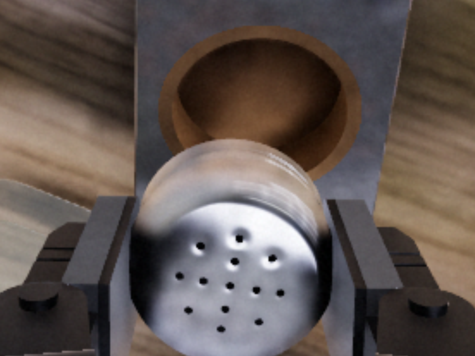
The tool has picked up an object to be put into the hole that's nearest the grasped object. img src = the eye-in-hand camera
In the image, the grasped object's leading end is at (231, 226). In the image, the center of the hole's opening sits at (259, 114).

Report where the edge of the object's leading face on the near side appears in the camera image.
(230, 138)

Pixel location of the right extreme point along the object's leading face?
(325, 225)

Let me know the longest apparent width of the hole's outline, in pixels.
175

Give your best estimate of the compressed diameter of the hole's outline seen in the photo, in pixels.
145

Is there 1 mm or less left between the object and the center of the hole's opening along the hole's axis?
No

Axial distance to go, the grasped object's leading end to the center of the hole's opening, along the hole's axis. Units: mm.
26.8 mm

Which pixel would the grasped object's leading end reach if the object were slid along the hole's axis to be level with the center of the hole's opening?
(232, 138)

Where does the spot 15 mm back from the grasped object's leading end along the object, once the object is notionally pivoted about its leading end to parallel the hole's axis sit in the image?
(231, 287)

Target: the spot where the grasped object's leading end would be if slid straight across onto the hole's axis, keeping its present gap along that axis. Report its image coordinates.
(263, 200)

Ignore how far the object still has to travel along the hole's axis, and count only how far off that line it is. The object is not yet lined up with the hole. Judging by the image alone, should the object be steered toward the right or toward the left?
Toward the right

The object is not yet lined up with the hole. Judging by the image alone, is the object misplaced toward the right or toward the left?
Toward the left

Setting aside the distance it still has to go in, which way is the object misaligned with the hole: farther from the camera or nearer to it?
Farther

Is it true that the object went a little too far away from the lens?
Yes

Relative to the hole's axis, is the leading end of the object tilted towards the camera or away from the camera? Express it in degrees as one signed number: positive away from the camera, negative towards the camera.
15

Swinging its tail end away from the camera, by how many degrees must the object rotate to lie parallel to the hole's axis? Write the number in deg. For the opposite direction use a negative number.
15
